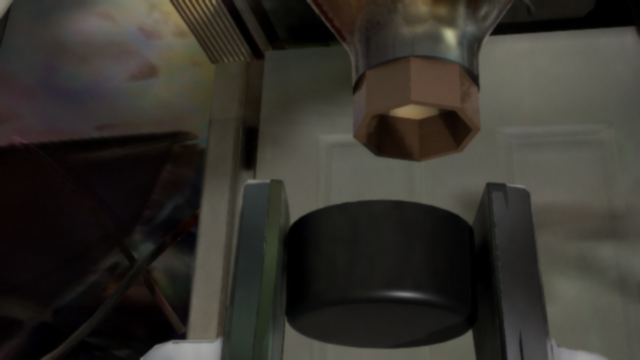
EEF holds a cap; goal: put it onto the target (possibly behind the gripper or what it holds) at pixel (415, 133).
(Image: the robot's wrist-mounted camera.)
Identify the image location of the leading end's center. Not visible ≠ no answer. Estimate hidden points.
(379, 236)
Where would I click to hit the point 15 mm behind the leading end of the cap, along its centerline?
(380, 324)
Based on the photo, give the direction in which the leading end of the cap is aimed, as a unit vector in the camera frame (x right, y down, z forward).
[0.03, -0.90, 0.44]
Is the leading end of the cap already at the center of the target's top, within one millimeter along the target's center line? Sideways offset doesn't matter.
No
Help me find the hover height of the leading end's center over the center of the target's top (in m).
0.0286 m
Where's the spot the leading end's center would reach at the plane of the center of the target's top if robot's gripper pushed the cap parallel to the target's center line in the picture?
(379, 91)
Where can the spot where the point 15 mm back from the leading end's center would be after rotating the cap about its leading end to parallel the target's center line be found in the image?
(380, 325)
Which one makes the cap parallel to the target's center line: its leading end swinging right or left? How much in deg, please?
0°
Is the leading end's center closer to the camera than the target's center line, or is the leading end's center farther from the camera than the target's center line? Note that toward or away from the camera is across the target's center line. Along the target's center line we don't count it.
Closer
